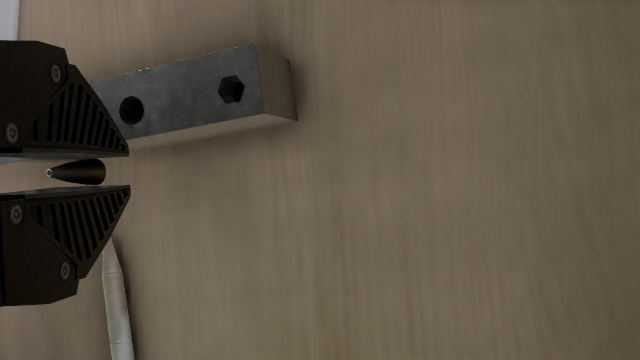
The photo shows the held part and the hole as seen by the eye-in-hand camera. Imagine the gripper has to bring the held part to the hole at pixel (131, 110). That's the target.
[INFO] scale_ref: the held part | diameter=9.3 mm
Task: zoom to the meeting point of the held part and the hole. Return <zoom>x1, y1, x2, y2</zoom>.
<zoom>0, 60, 240, 300</zoom>
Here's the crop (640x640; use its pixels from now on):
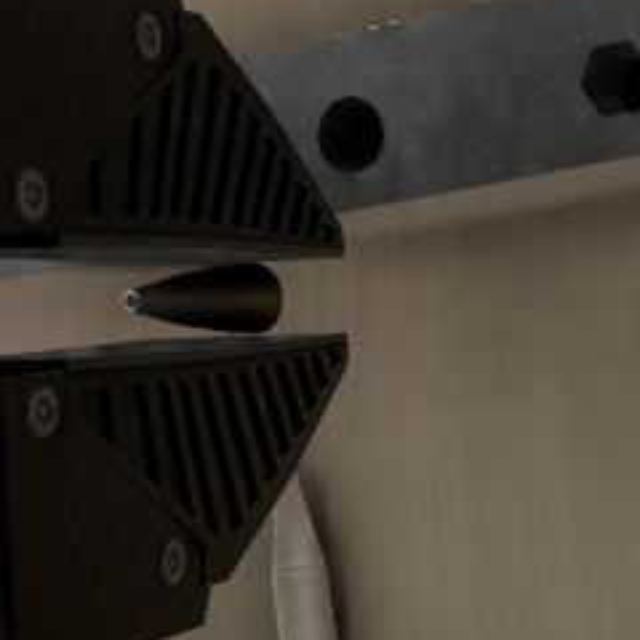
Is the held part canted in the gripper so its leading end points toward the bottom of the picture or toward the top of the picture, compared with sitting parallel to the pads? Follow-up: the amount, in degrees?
down, 1 deg
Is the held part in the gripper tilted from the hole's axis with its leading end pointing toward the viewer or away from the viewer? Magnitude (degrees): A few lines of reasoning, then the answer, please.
If it were straight, the held part would be seen about 40° from end-on
It's seen about 45° from end-on
Its back end leans 45 - 40 = 5° away from the viewer, so its leading end points toward the viewer
Answer: toward, 5 deg
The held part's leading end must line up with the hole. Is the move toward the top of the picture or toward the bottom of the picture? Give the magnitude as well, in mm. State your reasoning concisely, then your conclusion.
Leading end at [256, 298], hole at [350, 134]
Gap along the axis ≈ 15.4 mm
Pushed straight in, it lands at [330, 298]
Its miss has a component of 164.7 px toward the bottom of the picture
Scale that way ≈ 7.08 px/mm
Offset = 164.7 / 7.08 = 23.3 mm
Answer: up, 23.3 mm
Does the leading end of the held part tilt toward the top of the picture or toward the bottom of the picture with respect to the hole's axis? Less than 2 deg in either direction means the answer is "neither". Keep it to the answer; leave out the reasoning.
neither
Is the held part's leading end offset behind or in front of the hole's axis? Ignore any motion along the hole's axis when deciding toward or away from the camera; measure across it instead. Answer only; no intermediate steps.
behind
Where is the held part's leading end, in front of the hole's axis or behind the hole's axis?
behind
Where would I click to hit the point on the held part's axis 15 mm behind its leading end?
[165, 300]
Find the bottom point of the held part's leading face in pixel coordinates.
[254, 333]
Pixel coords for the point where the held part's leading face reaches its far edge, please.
[229, 295]
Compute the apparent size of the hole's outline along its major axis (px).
78 px
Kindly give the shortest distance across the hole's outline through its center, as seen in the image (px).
65 px
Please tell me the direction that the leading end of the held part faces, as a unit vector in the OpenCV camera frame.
[0.40, -0.03, 0.92]
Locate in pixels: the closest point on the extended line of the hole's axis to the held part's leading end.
[276, 123]
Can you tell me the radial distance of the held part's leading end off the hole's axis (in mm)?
23.3 mm
